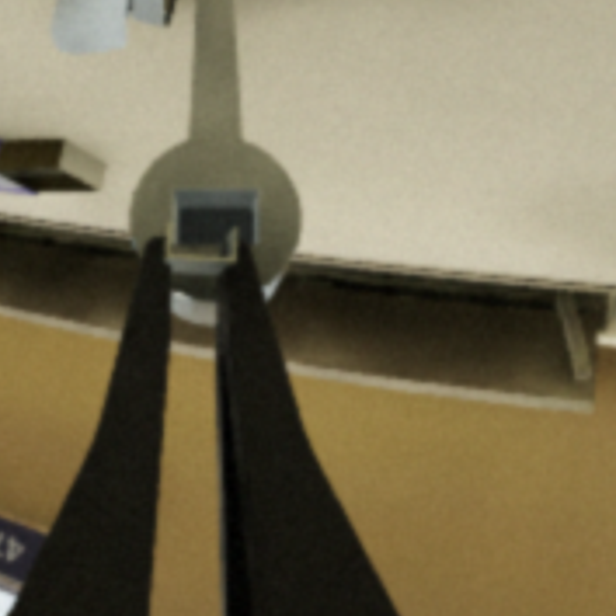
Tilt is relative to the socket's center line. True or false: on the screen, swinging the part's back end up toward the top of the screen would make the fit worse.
False

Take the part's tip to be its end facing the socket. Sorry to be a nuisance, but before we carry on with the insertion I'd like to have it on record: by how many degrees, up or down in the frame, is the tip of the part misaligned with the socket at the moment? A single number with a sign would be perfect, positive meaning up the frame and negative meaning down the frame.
+5.4°

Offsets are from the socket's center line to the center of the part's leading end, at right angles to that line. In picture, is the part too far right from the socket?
No

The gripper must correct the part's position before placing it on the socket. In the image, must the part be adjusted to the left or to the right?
To the right

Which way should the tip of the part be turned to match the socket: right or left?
Right

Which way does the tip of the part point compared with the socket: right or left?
Left

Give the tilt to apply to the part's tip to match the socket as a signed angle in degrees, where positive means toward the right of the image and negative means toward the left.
+3.4°

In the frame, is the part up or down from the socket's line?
It's down from the line in the frame.

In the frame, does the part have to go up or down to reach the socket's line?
It has to go up in the frame.
